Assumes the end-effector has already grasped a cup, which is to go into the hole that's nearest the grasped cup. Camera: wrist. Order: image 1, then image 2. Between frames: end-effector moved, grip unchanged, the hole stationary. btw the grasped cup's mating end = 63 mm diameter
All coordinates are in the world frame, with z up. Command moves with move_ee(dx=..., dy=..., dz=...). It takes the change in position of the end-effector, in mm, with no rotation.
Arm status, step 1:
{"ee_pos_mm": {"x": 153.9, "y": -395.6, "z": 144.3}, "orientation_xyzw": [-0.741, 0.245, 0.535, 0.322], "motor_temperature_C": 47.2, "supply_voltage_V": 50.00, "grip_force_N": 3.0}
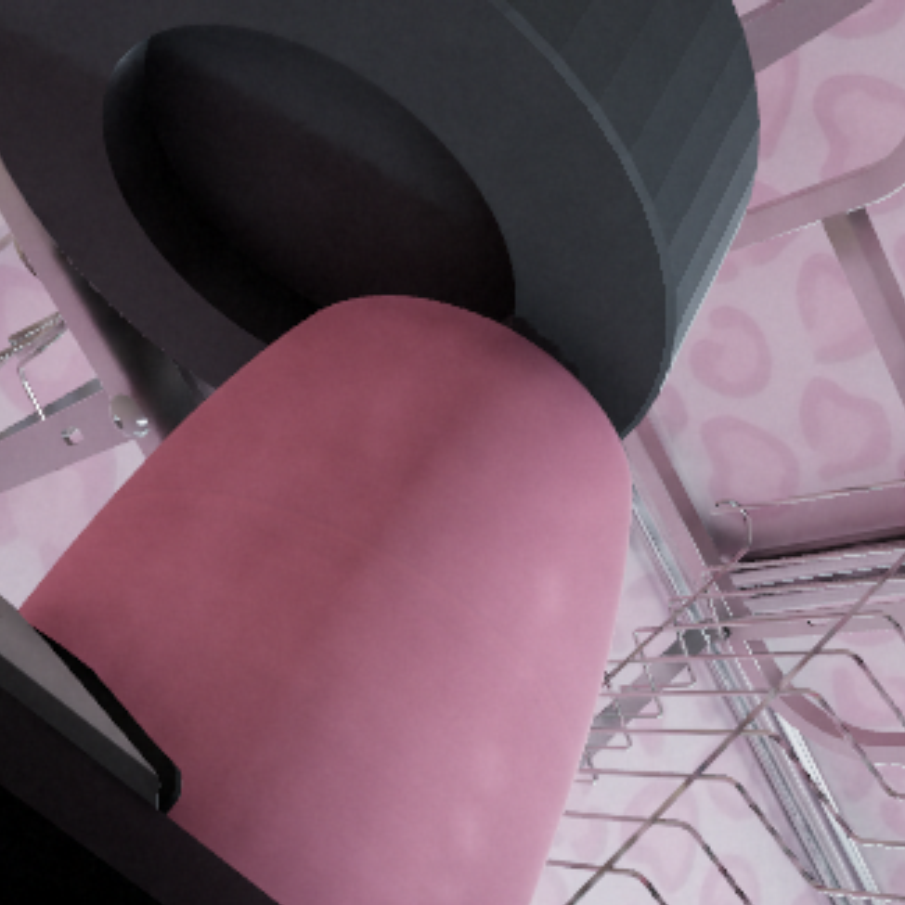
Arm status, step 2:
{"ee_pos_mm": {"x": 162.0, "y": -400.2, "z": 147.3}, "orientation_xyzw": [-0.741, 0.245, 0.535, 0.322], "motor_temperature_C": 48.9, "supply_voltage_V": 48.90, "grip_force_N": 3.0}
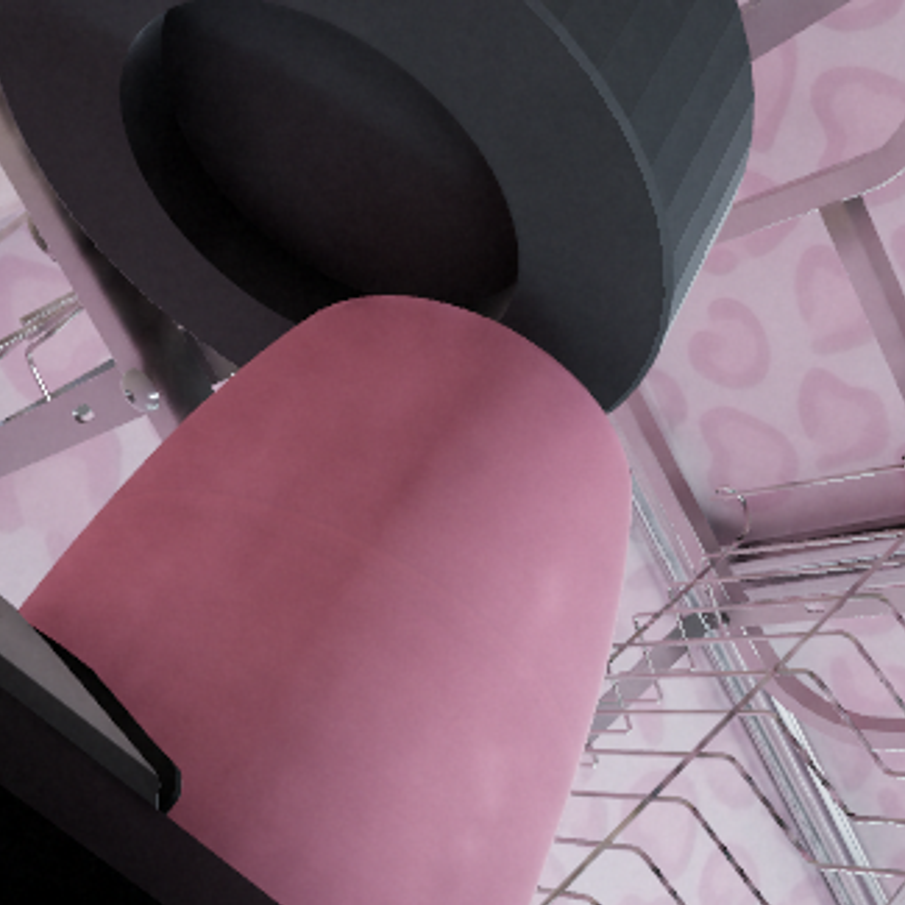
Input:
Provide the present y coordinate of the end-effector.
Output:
-400.2 mm

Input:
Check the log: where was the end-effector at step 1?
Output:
{"x": 153.9, "y": -395.6, "z": 144.3}
